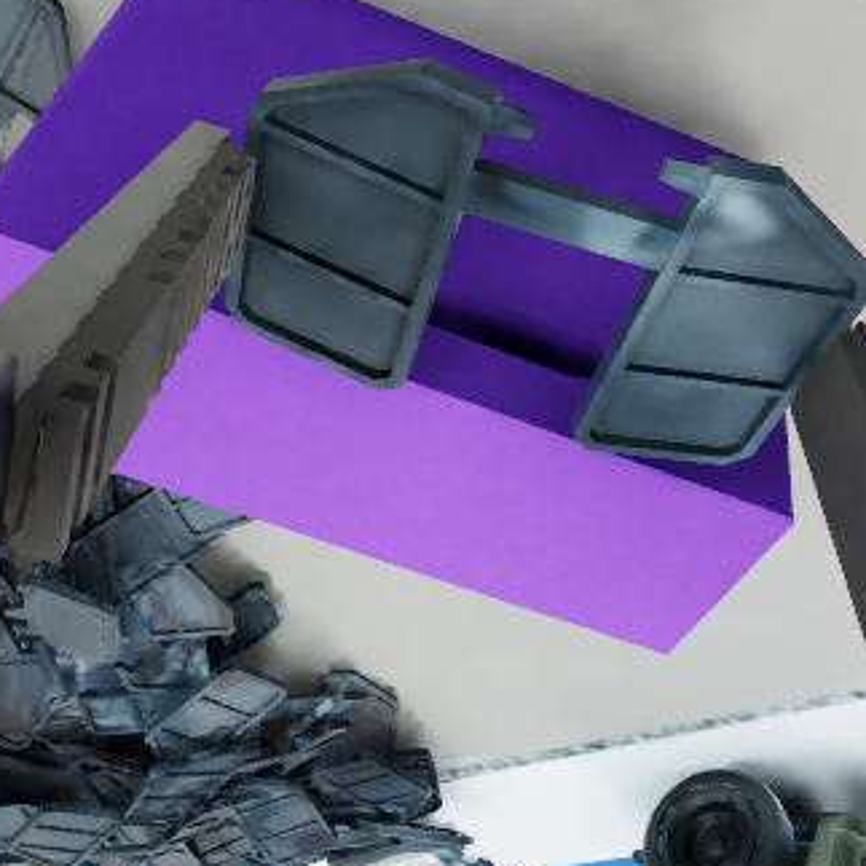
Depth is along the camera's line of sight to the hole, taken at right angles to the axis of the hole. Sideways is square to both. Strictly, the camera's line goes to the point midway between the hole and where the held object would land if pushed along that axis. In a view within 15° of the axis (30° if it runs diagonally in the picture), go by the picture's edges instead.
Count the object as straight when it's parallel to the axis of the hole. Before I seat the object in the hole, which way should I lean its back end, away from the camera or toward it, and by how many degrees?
Away from the camera, by 6 degrees.
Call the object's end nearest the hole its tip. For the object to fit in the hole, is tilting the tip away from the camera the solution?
No
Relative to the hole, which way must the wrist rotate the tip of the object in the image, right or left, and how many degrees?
Left, 4 degrees
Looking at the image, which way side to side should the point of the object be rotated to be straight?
Left
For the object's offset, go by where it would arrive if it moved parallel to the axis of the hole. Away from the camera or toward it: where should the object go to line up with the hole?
Away from it
